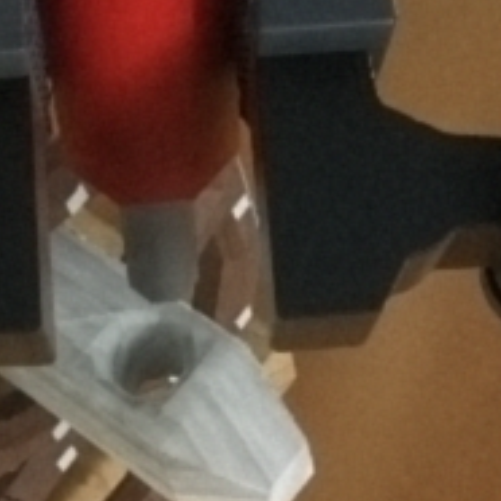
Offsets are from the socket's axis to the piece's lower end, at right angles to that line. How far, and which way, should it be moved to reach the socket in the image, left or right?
3.5 mm left
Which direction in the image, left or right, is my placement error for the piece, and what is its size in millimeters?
Right, 3.5 mm
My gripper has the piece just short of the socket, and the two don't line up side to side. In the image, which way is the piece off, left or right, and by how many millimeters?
Right, 3.5 mm
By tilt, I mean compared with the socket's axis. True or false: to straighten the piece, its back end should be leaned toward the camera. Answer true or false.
false
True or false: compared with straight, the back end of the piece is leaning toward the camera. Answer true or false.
true
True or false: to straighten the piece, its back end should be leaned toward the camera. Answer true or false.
false
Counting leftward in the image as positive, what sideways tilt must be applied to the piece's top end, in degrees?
5°
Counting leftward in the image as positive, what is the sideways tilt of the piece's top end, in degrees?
-5°
